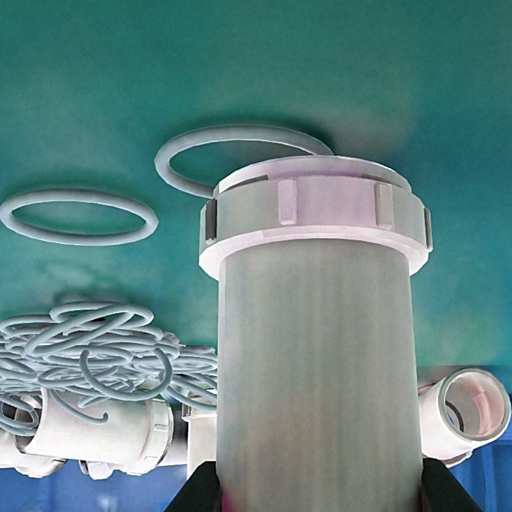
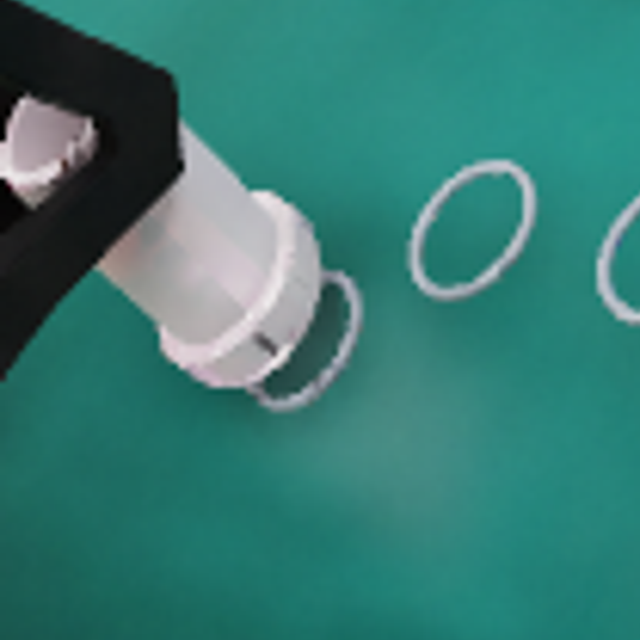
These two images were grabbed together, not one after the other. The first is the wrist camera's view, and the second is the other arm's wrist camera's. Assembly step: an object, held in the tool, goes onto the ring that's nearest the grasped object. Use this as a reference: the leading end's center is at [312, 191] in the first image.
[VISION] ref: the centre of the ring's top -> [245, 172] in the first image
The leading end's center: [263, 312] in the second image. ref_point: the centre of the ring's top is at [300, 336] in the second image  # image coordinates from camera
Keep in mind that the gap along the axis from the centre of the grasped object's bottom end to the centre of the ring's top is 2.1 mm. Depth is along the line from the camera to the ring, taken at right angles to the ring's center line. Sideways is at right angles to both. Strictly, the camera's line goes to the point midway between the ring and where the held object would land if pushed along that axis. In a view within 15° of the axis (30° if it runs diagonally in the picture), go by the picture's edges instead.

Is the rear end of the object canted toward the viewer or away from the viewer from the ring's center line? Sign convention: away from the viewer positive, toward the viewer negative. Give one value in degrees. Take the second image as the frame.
0.4

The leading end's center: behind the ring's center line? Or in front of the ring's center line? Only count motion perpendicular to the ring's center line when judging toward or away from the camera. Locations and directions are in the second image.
behind

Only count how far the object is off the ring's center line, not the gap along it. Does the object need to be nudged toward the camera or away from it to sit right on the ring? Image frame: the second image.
Toward it
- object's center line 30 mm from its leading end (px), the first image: [318, 421]
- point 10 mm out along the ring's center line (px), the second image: [261, 300]
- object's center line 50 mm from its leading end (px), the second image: [57, 113]
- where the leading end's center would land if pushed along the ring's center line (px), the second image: [270, 319]
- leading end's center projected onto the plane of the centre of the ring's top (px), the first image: [311, 177]

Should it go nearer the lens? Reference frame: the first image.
Yes

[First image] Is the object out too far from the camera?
Yes
